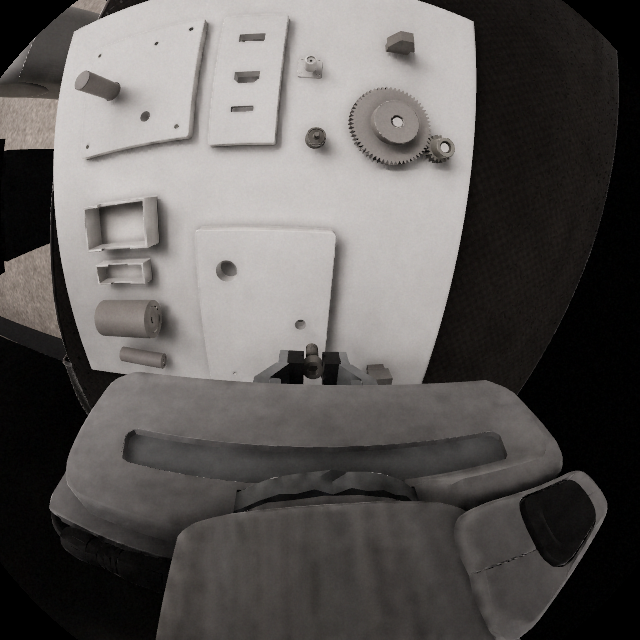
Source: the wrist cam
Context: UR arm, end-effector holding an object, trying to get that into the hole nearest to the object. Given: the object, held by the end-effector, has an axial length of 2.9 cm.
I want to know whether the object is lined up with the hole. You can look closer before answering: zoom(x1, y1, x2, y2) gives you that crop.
zoom(270, 300, 370, 400)
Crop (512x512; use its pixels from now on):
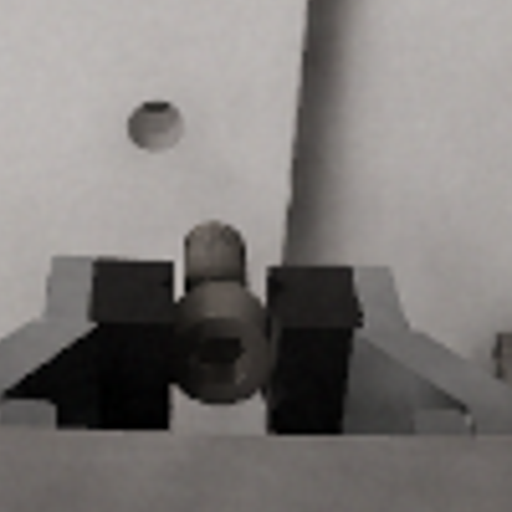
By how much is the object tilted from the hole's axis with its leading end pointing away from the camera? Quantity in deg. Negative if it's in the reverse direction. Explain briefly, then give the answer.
Leading end at [214, 246]
20 mm back along its center line: [218, 324]
If it were straight, that would be at [222, 335]
The difference has a component of 10.2 px toward the camera
At about 6.65 px/mm, that's 10.2 / 6.65 = 1.5 mm
Its back end leans asin(1.5 / 20) = 4° that way, so its leading end points away from the camera
Answer: 4
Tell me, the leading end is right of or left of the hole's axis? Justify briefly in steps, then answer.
Leading end at [214, 246], hole at [156, 127]
Gap along the axis ≈ 39.7 mm
Pushed straight in, it lands at [202, 111]
Its miss has a component of 47.2 px right
Scale that way ≈ 6.32 px/mm
Offset = 47.2 / 6.32 = 7.5 mm
Answer: Right
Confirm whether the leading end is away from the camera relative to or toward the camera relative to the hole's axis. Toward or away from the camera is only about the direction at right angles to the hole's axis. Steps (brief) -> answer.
Leading end at [214, 246], hole at [156, 127]
Gap along the axis ≈ 39.7 mm
Pushed straight in, it lands at [202, 111]
Its miss has a component of 13.9 px toward the camera
Scale that way ≈ 5.61 px/mm
Offset = 13.9 / 5.61 = 2.5 mm
Answer: Toward
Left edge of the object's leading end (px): [183, 248]
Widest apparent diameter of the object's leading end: 62 px
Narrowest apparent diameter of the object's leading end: 53 px
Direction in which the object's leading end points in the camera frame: [-0.05, -0.38, 0.92]
